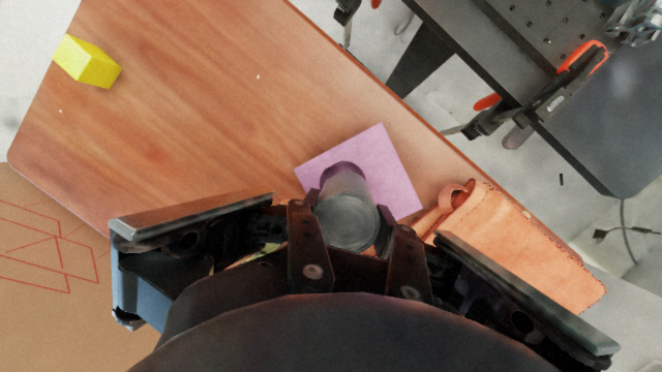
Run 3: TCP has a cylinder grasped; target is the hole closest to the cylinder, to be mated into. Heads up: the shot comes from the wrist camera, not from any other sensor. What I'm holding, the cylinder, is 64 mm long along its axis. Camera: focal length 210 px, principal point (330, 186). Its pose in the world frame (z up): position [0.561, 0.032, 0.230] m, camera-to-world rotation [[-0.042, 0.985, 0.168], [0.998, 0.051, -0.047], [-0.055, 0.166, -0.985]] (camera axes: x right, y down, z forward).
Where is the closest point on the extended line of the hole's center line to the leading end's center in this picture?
(342, 185)
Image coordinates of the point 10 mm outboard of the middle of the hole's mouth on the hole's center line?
(342, 186)
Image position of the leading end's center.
(345, 193)
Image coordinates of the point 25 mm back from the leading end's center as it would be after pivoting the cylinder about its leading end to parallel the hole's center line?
(346, 200)
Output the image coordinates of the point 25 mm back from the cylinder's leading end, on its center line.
(345, 203)
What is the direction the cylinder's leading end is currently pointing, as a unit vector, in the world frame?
[-0.11, 0.01, -0.99]
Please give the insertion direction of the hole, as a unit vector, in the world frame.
[0.00, 0.00, -1.00]
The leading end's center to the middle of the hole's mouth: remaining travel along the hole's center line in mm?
Hard to tell from nearly end-on: about 0 to 10 mm. A look from the side would settle it.
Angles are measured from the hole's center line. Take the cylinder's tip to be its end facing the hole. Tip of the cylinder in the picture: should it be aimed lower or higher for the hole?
lower
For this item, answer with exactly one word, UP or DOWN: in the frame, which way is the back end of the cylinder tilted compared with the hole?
DOWN
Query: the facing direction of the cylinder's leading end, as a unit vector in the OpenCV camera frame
[0.07, -0.27, 0.96]
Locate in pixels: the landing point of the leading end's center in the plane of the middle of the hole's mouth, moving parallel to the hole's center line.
(345, 192)
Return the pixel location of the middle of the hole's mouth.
(342, 184)
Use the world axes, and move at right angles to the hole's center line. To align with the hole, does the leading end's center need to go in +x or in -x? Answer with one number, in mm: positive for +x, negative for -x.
-7
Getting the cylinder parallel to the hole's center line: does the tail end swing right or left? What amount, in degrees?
1° right
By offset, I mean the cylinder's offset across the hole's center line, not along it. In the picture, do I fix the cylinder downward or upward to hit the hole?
Fix it upward in the picture.
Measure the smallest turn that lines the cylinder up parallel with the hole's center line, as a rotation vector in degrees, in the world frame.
[-1, -6, 0]
